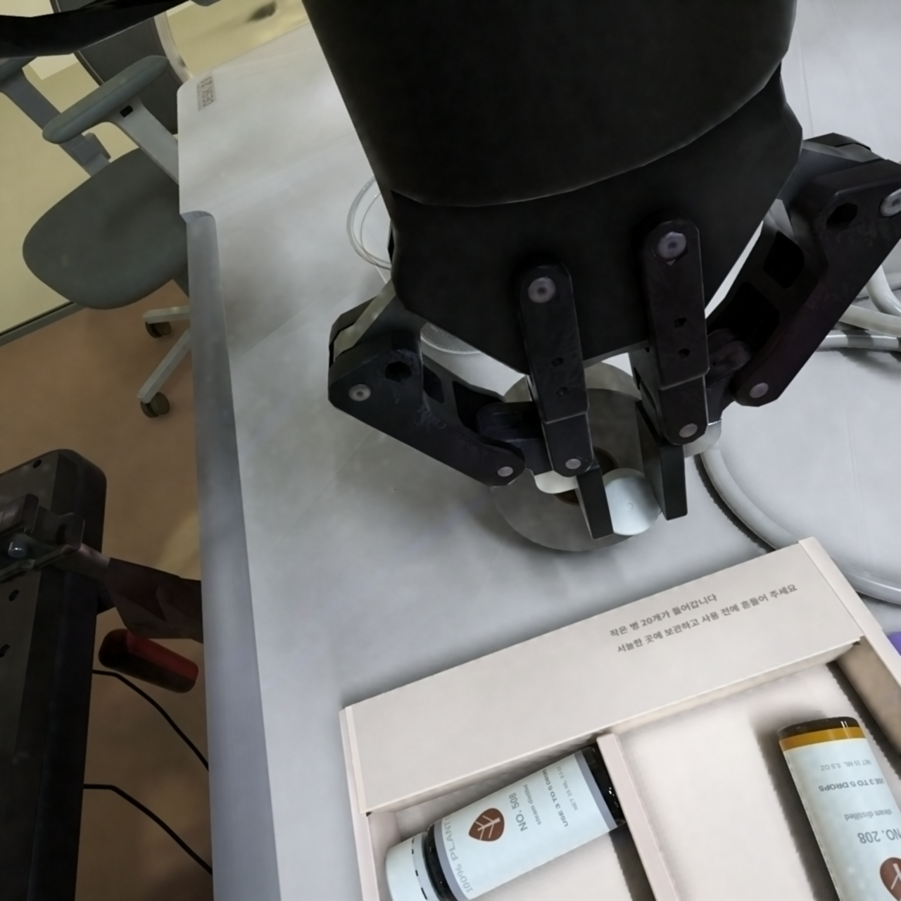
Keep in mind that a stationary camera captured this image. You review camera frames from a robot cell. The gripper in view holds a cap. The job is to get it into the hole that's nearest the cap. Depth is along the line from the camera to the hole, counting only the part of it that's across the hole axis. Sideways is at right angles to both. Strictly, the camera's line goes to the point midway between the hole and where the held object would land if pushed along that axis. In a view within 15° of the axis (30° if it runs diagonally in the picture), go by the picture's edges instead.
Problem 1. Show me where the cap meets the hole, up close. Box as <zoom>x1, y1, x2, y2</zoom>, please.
<zoom>550, 380, 750, 580</zoom>
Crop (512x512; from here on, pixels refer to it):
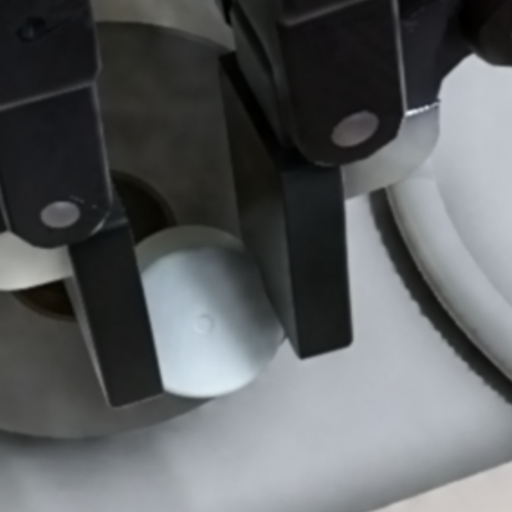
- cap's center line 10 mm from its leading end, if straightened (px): (205, 341)
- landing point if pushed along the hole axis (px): (166, 246)
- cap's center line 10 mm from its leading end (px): (203, 324)
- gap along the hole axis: 14.5 mm
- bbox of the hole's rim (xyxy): [3, 174, 170, 316]
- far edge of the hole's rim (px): (111, 311)
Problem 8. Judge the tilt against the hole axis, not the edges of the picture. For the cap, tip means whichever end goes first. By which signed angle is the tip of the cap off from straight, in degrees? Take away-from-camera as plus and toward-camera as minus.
+14°
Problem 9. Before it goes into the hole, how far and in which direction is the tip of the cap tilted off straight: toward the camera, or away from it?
14° away from the camera
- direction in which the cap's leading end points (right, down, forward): [0.08, -0.24, 0.97]
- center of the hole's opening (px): (87, 247)
